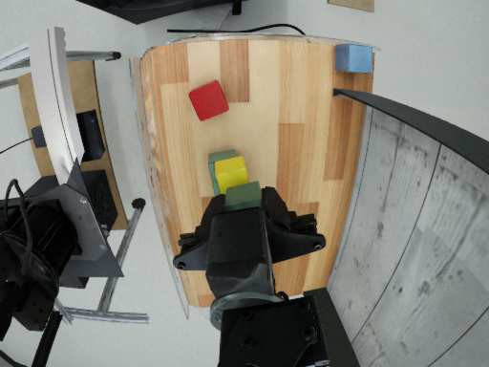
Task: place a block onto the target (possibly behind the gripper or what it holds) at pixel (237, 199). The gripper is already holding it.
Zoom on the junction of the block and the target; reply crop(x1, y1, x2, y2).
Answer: crop(160, 130, 290, 260)
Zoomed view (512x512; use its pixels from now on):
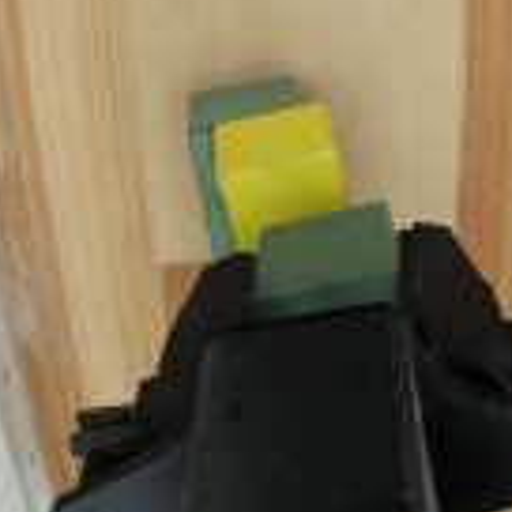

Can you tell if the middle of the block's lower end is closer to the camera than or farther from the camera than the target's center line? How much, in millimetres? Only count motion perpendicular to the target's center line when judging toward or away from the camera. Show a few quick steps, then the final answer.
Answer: Leading end at [338, 267], target at [304, 273]
Gap along the axis ≈ 8.1 mm
Pushed straight on, it lands at [333, 249]
Its miss has a component of 17.0 px closer to the camera
Scale that way ≈ 3.67 px/mm
Offset = 17.0 / 3.67 = 4.6 mm
So: 4.6 mm closer

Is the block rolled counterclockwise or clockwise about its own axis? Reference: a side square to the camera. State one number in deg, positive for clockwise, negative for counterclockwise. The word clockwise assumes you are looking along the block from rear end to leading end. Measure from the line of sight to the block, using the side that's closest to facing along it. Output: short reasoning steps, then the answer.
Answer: Across its leading end, its midline runs from [275, 282] to [401, 253]
Square to the camera, that would run from [273, 270] to [403, 265]
So it's rolled about 13° counterclockwise
So: -13

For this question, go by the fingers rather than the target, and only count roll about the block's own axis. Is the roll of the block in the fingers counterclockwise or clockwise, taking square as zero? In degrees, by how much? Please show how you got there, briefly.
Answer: Across its leading end, its midline runs from [275, 282] to [401, 253]
Square in the fingers, that would run from [274, 278] to [402, 256]
So it's rolled about 4° counterclockwise
So: 4 degrees counterclockwise

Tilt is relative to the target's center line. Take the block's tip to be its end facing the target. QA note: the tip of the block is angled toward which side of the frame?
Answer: Right

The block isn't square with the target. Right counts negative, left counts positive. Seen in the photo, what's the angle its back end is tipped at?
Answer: 6°
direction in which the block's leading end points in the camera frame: [-0.01, -0.47, 0.88]
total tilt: 6 degrees
